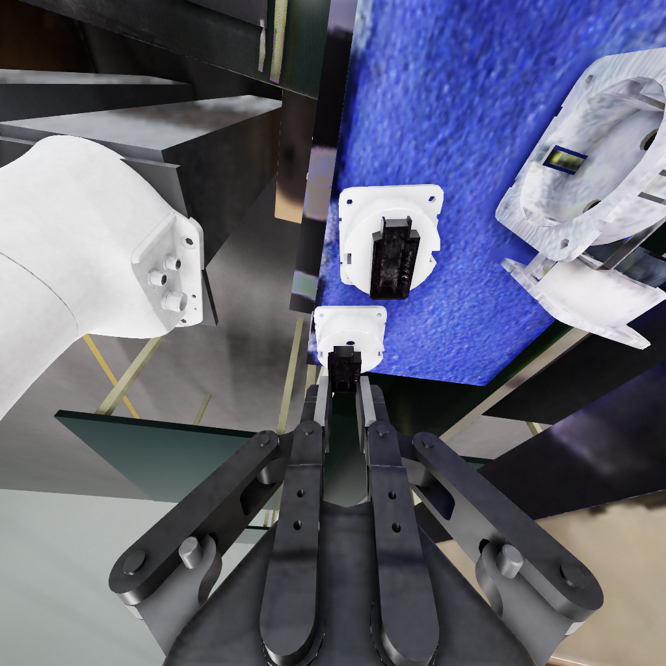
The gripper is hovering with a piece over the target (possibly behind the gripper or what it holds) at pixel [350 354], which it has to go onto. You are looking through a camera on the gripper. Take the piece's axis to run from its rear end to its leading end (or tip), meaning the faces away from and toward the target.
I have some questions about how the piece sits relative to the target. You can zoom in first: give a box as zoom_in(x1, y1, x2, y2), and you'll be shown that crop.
zoom_in(280, 260, 420, 400)
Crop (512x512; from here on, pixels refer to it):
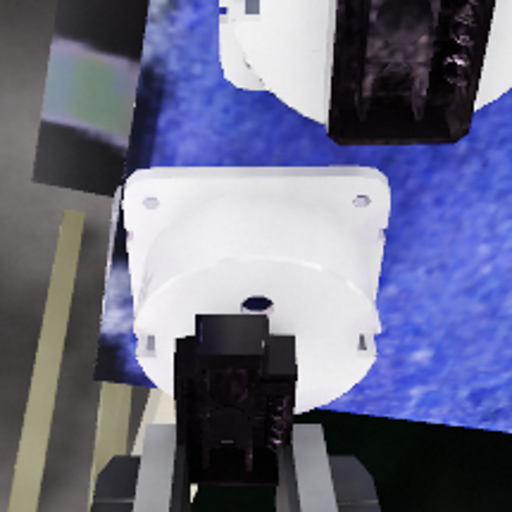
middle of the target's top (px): (256, 346)
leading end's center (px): (233, 386)
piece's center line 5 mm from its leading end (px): (234, 412)
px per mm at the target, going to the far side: 3.9
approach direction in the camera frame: [0.02, -0.70, 0.71]
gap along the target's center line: 12.2 mm
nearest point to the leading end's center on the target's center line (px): (258, 404)
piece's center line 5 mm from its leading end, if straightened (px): (234, 412)
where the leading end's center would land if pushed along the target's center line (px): (233, 327)

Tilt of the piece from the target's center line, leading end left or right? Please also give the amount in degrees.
0 degrees

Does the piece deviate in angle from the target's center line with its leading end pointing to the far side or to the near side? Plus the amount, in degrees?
near side, 1 degree

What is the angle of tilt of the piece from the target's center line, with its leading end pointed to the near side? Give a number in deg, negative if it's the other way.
1

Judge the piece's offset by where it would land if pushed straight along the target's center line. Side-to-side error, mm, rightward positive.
-3.7 mm

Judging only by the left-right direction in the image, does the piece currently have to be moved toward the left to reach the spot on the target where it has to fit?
No

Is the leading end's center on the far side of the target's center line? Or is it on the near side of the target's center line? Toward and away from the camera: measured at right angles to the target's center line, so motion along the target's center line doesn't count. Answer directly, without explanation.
near side

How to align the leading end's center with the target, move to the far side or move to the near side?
far side
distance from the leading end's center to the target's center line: 6.1 mm
